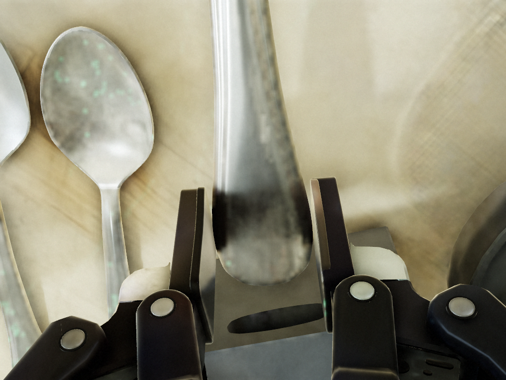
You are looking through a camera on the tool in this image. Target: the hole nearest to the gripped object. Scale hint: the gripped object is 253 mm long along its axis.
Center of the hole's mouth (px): (278, 318)
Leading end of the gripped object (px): (268, 284)
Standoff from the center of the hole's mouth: 10.8 mm
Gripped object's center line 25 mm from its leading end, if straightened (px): (247, 208)
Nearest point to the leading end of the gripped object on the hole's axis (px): (270, 287)
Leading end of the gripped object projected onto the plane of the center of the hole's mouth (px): (276, 314)
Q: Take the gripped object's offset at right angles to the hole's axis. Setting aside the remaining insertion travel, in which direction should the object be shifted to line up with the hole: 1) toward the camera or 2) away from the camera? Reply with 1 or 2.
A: 1
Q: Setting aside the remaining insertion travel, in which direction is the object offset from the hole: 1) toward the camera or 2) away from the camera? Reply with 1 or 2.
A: 2
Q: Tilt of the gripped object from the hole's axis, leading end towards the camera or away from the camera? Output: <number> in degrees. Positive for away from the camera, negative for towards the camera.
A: 5
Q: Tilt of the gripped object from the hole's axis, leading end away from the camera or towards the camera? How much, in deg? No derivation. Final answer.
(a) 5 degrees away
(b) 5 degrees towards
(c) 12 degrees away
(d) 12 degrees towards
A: a
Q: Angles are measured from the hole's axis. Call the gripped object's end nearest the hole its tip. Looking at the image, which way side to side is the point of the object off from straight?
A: Left
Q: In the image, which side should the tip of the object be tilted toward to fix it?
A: Right
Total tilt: 9 degrees
